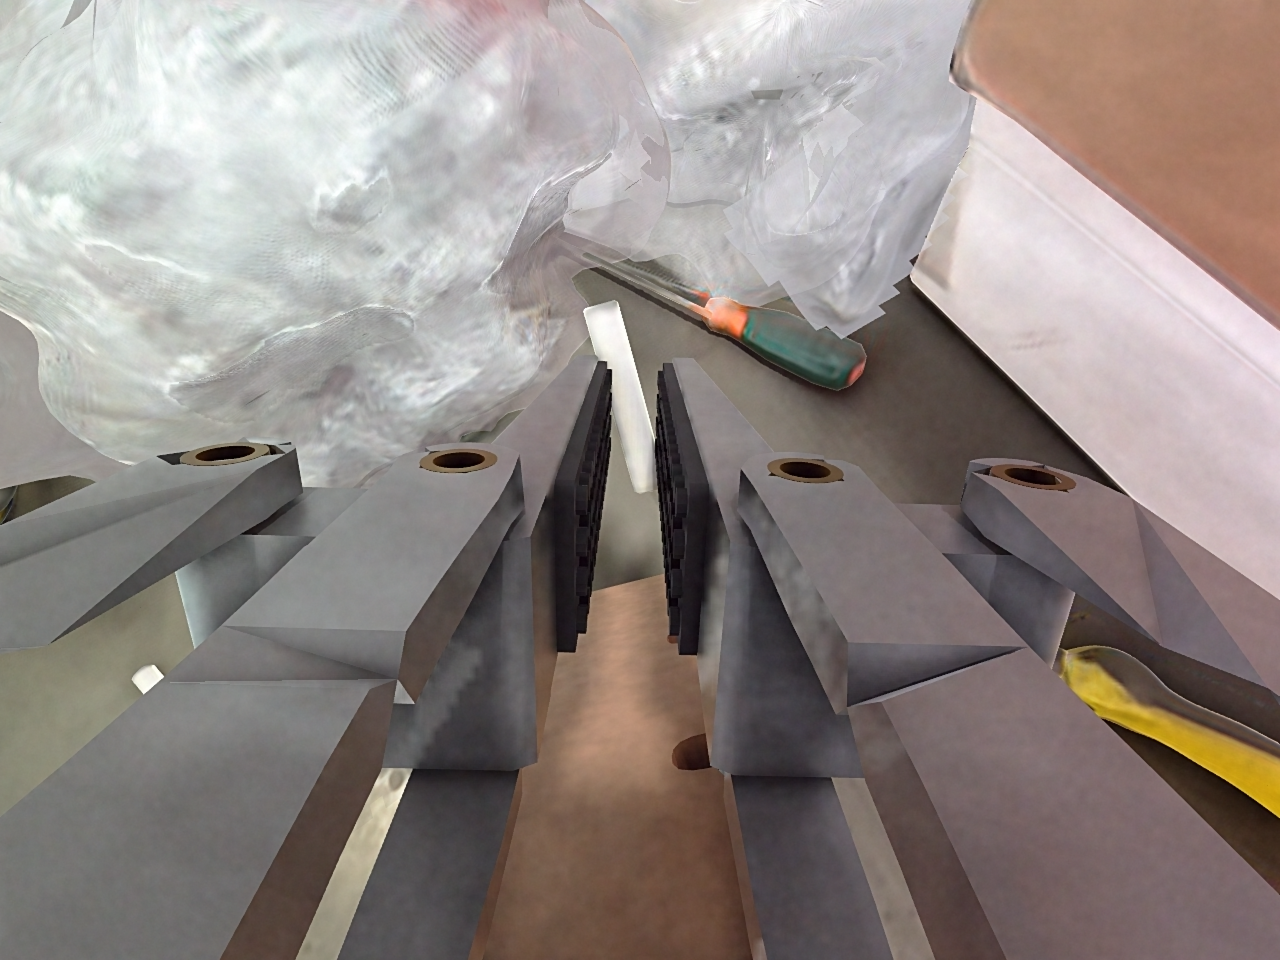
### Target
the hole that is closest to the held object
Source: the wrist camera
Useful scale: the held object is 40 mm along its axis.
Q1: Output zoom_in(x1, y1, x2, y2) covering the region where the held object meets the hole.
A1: zoom_in(520, 310, 940, 730)
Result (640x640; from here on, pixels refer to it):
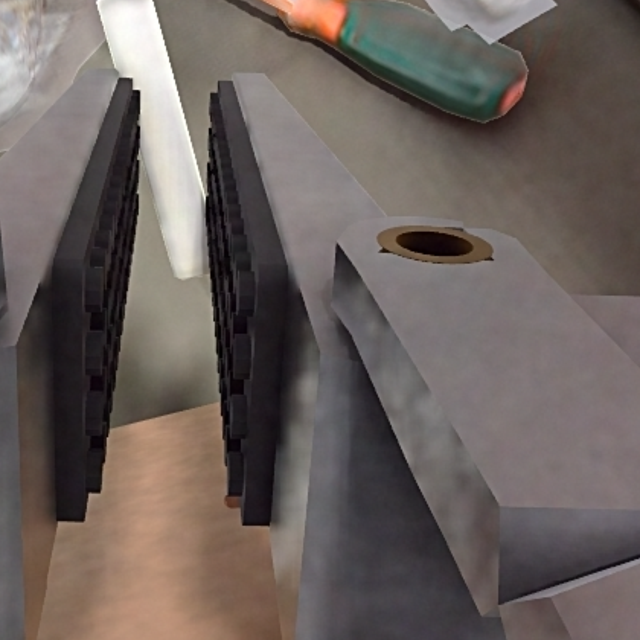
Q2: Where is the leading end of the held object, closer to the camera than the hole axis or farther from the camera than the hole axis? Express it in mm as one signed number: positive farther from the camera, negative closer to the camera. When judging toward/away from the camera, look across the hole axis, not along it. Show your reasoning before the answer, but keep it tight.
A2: Leading end at (199, 271), hole at (258, 493)
Gap along the axis ≈ 35.4 mm
Pushed straight in, it lands at (259, 502)
Its miss has a component of 8.8 px closer to the camera
Scale that way ≈ 2.31 px/mm
Offset = 8.8 / 2.31 = 3.8 mm
Answer: -3.8
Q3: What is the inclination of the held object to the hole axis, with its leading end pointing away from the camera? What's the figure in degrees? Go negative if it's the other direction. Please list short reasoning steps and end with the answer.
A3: If it were straight, the held object would be seen about 84° from end-on
It's seen about 74° from end-on
Its rear end leans 84 - 74 = 10° closer to the camera, so its leading end points farther from the camera
Answer: 10
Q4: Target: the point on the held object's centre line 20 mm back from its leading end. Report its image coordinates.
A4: (162, 138)
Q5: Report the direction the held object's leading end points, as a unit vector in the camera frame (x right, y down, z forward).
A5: [0.26, 0.93, 0.26]
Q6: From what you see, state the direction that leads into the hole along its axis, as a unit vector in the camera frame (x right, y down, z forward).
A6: [0.25, 0.96, 0.08]
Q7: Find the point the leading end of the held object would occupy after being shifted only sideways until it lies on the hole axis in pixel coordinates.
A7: (199, 268)
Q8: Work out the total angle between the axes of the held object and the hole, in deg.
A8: 10
